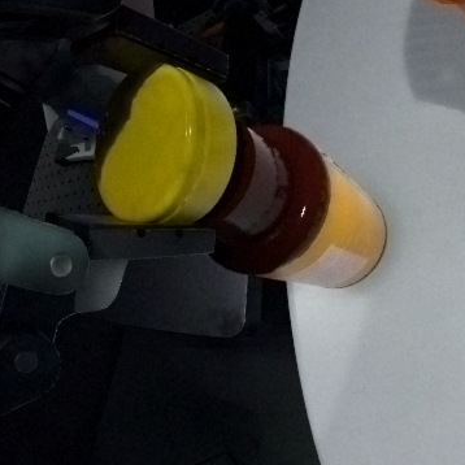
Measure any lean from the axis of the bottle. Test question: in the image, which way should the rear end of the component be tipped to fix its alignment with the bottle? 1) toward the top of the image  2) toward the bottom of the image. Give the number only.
1

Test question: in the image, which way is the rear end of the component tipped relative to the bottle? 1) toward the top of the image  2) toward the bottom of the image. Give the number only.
2

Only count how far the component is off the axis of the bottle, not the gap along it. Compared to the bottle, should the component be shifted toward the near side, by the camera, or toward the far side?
Toward the near side, 4.3 mm.

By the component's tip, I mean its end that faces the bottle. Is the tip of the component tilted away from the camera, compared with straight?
Yes

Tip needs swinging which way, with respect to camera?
Toward the camera.

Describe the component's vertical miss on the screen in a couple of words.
Too far up

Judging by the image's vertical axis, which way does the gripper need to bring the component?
Down

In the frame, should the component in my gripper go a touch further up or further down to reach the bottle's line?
down
